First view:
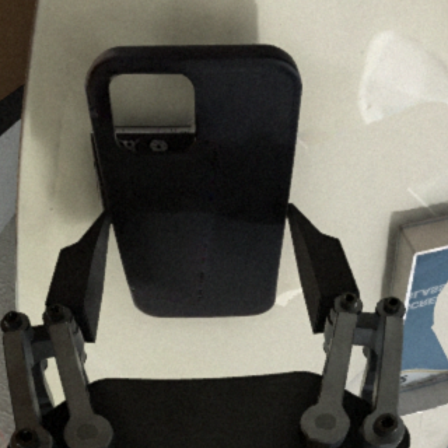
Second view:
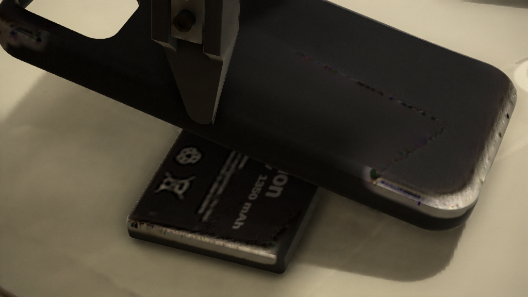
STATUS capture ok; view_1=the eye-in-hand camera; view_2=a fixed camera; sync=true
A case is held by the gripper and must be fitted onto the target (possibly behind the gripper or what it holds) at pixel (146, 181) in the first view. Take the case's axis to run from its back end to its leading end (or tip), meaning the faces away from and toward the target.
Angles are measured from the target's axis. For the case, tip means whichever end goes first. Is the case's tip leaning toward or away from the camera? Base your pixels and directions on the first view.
It's leaning toward the camera.

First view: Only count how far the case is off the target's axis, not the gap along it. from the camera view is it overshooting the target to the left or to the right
to the right

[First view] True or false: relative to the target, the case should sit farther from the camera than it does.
True

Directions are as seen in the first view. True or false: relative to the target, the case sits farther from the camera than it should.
False

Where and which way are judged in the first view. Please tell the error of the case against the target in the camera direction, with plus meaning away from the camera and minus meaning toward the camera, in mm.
-6.5 mm

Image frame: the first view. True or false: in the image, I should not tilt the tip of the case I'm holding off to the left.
True

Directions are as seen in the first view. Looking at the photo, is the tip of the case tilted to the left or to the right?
To the left.

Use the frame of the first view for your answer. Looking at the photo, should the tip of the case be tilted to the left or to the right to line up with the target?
To the right.
